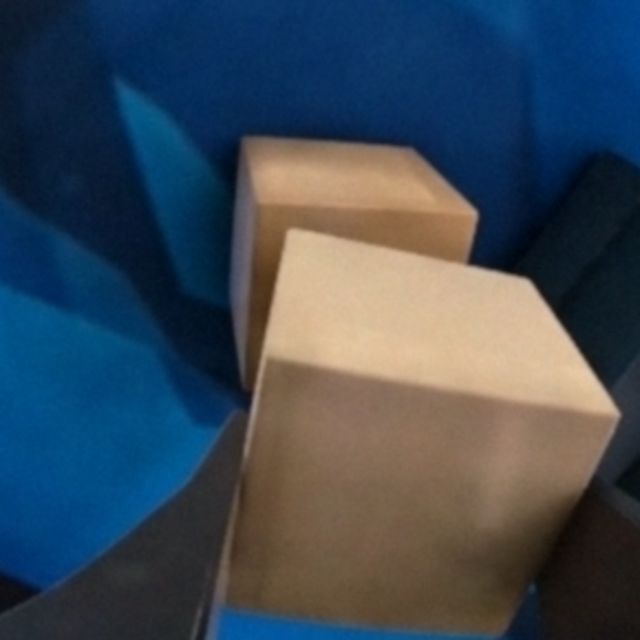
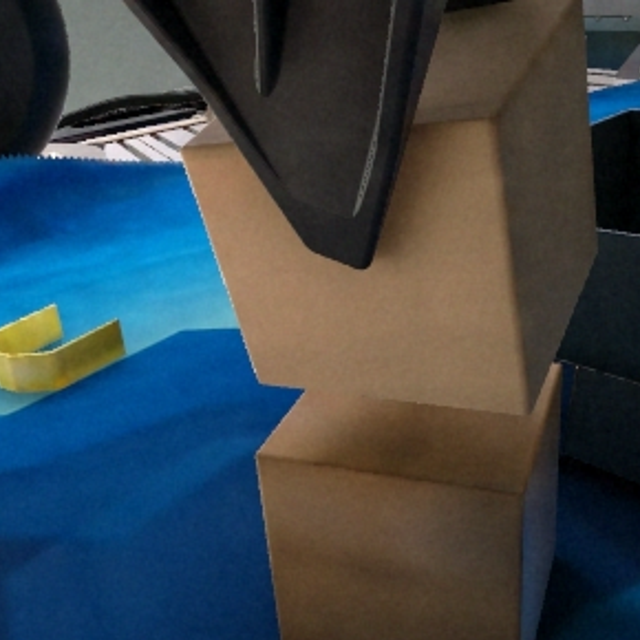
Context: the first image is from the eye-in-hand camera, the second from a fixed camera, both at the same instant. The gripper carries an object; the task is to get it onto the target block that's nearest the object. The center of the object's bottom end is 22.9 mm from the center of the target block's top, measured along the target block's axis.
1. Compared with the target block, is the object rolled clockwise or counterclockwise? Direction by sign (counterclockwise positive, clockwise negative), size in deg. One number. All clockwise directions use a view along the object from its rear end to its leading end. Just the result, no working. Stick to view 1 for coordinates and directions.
-6
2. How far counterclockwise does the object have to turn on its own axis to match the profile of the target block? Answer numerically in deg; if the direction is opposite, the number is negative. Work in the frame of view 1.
6
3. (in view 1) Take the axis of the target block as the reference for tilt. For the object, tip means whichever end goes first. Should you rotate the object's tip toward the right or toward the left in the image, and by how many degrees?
Toward the left, 8°
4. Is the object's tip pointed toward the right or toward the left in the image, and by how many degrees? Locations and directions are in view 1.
Toward the right, 8°
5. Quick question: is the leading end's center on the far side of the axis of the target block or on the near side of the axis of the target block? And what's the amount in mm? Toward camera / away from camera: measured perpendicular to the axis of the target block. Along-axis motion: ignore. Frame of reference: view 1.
far side, 3.9 mm
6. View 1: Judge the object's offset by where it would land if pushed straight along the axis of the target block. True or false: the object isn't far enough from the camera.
False
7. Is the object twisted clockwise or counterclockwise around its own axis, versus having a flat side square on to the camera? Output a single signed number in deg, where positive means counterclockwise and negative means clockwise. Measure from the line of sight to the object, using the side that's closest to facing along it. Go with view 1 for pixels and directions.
-22
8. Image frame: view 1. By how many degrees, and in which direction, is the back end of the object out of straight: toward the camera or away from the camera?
10°, toward the camera
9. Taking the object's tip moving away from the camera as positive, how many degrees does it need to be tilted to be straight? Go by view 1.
-10°
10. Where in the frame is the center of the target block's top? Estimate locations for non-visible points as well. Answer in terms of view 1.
[357, 305]
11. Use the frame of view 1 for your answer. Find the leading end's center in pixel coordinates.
[382, 363]
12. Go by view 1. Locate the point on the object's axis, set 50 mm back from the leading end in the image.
[402, 494]
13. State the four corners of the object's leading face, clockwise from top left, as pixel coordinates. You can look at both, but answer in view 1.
[288, 226], [530, 278], [457, 471], [247, 437]
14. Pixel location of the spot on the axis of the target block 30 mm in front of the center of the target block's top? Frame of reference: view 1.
[386, 367]
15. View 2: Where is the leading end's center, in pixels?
[427, 318]
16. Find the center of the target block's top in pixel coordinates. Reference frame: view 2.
[414, 406]
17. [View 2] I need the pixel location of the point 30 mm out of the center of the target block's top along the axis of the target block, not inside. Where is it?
[409, 292]
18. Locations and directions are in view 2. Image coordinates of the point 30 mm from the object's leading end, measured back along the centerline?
[405, 203]
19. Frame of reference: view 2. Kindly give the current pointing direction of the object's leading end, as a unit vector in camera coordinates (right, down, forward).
[0.32, 0.79, 0.51]
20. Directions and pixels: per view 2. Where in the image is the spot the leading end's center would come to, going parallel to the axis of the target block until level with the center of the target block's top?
[430, 405]
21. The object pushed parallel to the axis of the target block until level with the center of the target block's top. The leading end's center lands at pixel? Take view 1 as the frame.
[360, 316]
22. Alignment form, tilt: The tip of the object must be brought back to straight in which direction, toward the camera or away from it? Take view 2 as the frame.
The tip must be brought back 10° toward the camera.
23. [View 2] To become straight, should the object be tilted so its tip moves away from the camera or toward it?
It should be tilted so its tip moves toward the camera.
